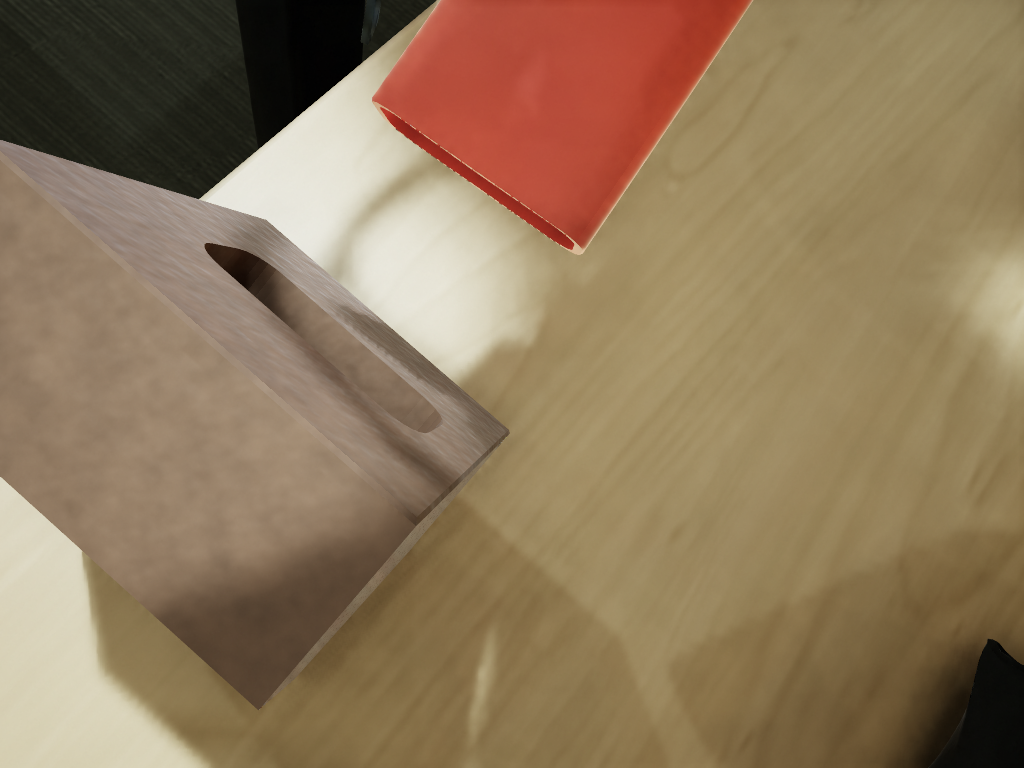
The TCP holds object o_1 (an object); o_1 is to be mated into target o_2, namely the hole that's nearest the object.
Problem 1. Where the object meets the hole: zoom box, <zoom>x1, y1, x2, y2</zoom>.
<zoom>120, 0, 720, 600</zoom>
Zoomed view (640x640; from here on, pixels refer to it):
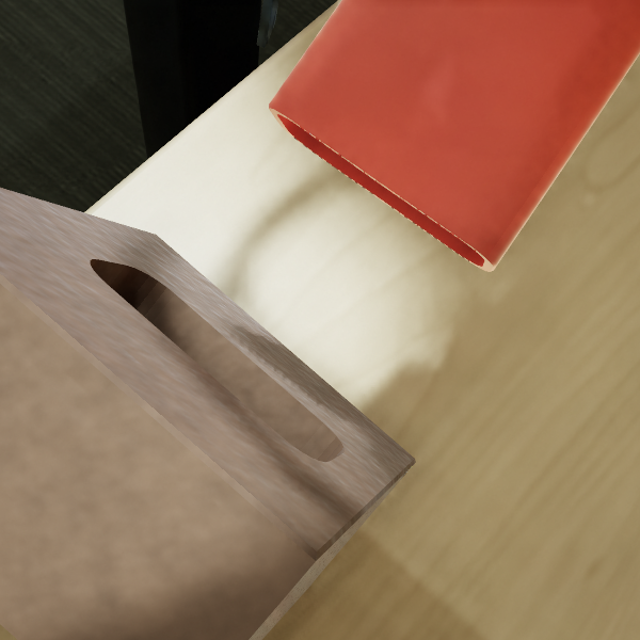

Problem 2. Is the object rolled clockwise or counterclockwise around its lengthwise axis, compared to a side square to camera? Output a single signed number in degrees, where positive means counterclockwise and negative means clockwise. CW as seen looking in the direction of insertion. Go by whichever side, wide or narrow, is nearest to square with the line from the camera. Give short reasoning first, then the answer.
Across its leading end, its midline runs from [271, 117] to [492, 271]
Square to the camera, that would run from [269, 112] to [489, 273]
So it's rolled about 9° clockwise
=> -9

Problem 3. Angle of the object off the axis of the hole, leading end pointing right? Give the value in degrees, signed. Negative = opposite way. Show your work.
Leading end at [382, 194]
30 mm back along its center line: [491, 35]
If it were straight, that would be at [507, 40]
The difference has a component of 15.1 px left
At about 6.6 px/mm, that's 15.1 / 6.6 = 2.3 mm
Its rear end leans asin(2.3 / 30) = 4° that way, so its leading end points right
=> 4

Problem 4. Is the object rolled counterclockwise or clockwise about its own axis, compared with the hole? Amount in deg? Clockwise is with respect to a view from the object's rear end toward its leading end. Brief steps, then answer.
Across its leading end, its midline runs from [271, 117] to [492, 271]
Matched to the hole, that would run from [273, 120] to [492, 270]
So it's rolled about 4° counterclockwise
=> 4° counterclockwise

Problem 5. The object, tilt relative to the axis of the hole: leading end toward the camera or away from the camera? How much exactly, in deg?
6° toward

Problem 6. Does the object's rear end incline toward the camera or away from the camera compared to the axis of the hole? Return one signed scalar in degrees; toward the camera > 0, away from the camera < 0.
-6

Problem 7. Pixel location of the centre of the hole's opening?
[223, 359]

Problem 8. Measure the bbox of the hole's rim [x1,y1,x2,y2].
[72, 254, 352, 468]

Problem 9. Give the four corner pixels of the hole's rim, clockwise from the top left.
[72, 254], [146, 269], [352, 448], [317, 468]

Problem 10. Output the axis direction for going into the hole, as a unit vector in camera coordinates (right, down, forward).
[-0.64, 0.75, 0.13]

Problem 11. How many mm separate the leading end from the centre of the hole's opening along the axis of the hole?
36.0 mm

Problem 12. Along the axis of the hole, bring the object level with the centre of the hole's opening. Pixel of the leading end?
[240, 368]
